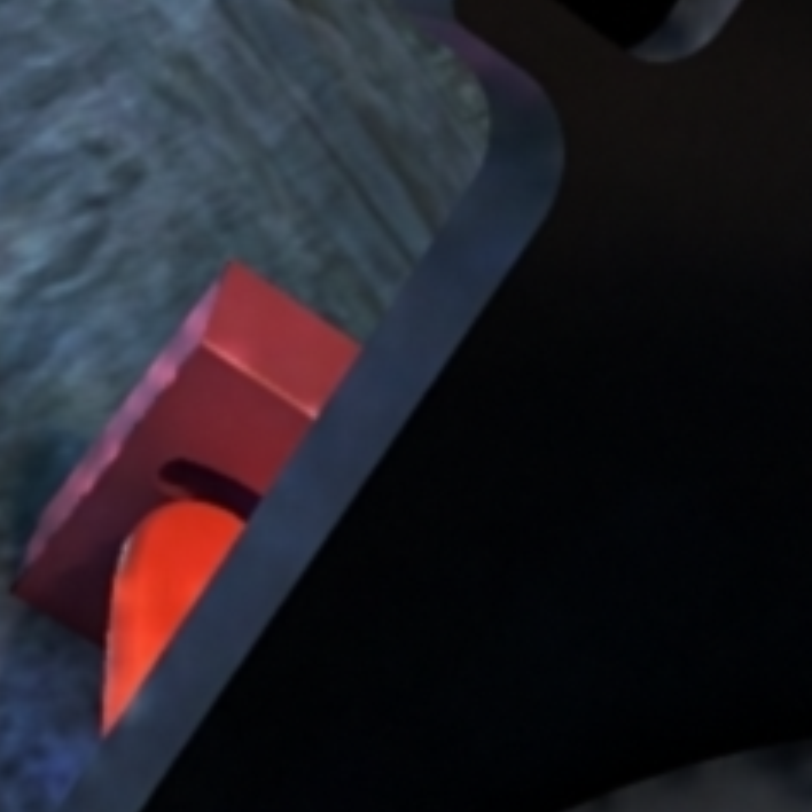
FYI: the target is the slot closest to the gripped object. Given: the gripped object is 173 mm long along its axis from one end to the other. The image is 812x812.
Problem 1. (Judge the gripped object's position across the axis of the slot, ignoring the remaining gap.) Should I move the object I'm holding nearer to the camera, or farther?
I should move it nearer.
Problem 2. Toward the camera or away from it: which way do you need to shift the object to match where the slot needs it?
Toward
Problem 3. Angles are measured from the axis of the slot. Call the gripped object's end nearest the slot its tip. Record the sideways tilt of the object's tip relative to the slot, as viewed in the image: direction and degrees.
Left, 5.2°
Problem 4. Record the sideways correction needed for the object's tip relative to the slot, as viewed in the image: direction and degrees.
Right, 5.2°
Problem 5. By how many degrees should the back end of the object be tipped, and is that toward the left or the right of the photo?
5.2°, toward the left.
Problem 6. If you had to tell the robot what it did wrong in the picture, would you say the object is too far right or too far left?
I'd say it's too far left.
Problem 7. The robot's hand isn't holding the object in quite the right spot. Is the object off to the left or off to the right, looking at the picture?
It's off to the left.
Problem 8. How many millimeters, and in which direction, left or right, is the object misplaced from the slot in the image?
1.8 mm, left
